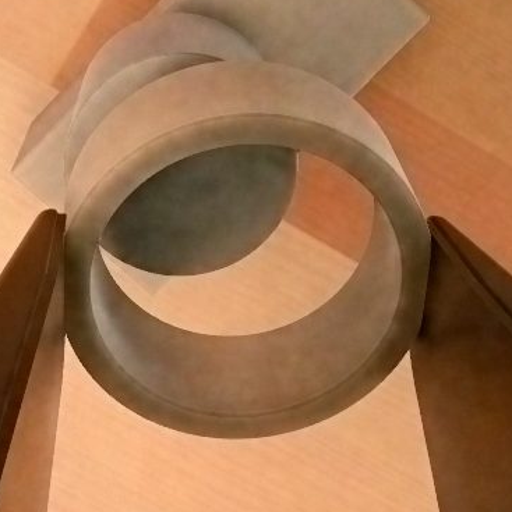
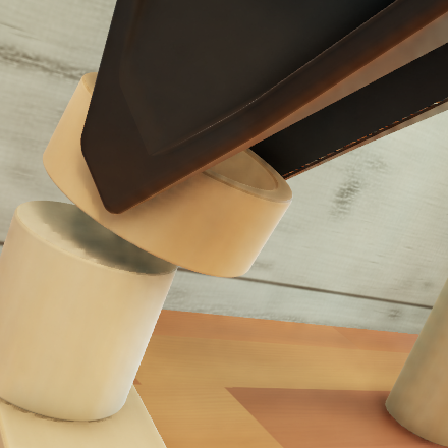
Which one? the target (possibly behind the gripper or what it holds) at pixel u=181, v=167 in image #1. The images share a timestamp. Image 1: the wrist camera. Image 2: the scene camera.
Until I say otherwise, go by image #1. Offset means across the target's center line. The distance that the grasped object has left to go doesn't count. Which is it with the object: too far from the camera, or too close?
Too far from the camera, 5.0 mm.
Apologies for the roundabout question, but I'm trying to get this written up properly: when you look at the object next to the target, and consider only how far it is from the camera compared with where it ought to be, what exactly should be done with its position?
Move it closer to the camera
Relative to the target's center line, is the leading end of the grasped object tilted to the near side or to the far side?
Near side
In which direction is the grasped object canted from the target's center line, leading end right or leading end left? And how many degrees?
0°
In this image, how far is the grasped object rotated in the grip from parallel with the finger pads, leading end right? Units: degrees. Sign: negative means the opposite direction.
0
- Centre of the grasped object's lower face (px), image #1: (235,217)
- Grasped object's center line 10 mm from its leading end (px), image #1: (242,261)
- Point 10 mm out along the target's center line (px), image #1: (182,193)
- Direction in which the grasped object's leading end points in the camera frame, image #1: [-0.07, -0.35, 0.93]
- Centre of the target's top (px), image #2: (99,234)
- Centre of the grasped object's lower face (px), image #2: (149,210)
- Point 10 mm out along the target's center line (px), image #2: (118,180)
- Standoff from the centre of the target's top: 6.0 mm
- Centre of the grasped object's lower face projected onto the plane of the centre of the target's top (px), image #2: (137,241)
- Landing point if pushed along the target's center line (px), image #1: (232,200)
